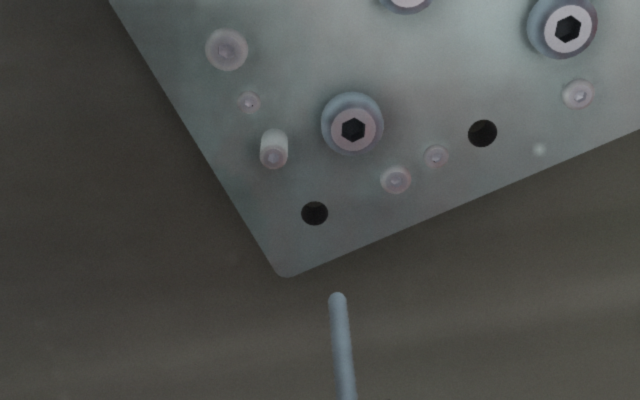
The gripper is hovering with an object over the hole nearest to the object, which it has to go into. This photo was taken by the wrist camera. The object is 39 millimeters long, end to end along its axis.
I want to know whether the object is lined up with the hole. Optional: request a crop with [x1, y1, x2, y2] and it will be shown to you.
[220, 70, 550, 400]
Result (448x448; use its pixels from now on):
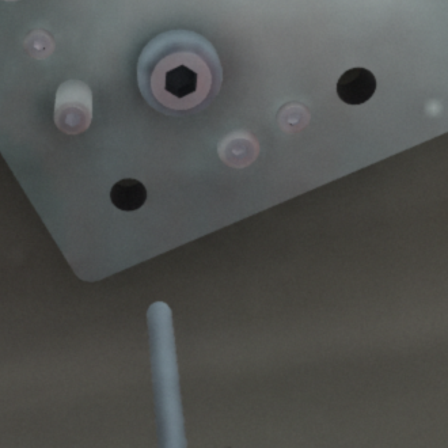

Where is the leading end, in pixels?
[158, 310]

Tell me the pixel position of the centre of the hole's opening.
[128, 194]

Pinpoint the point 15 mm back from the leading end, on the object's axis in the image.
[165, 382]

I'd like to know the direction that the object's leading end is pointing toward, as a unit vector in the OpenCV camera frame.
[-0.04, -0.46, 0.89]

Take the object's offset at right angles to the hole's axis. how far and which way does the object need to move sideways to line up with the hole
3.1 mm left

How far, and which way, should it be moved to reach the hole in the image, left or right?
3.1 mm left

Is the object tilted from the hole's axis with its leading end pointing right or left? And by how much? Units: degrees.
0 degrees

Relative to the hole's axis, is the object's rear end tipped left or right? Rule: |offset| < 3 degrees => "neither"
neither

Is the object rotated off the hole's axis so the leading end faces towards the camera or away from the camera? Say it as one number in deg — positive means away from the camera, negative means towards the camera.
-1

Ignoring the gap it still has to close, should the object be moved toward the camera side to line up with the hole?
Yes

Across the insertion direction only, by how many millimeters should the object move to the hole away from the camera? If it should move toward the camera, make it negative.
-2.2 mm
